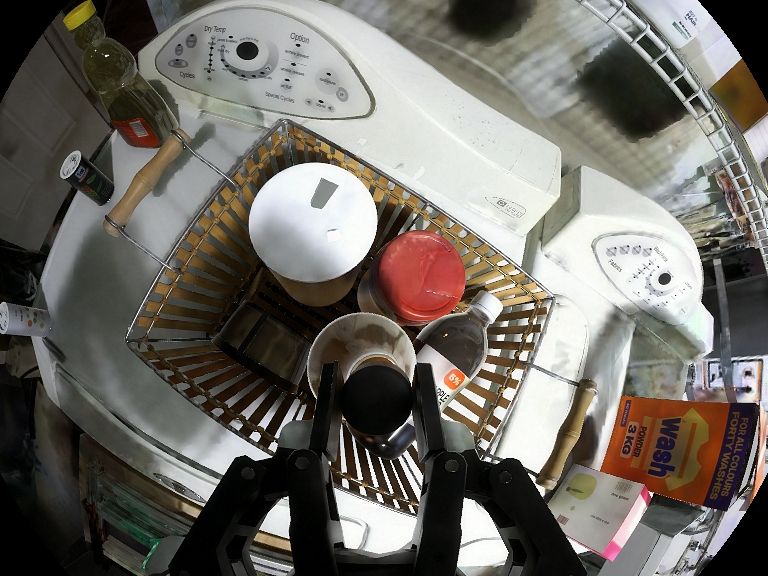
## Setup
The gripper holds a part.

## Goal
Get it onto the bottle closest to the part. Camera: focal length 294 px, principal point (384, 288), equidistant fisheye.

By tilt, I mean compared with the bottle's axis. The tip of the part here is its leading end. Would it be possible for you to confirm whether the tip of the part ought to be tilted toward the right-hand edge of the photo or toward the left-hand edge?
It ought to be tilted toward the left-hand edge.

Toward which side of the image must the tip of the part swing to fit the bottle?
Left

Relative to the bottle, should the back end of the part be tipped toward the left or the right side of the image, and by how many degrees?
Toward the right side, 13 degrees

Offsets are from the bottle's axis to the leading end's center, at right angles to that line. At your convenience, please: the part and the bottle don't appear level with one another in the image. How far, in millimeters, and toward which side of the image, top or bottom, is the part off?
Toward the bottom, 4.7 mm

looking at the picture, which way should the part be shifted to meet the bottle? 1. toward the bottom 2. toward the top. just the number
2

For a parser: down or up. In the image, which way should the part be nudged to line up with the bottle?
up
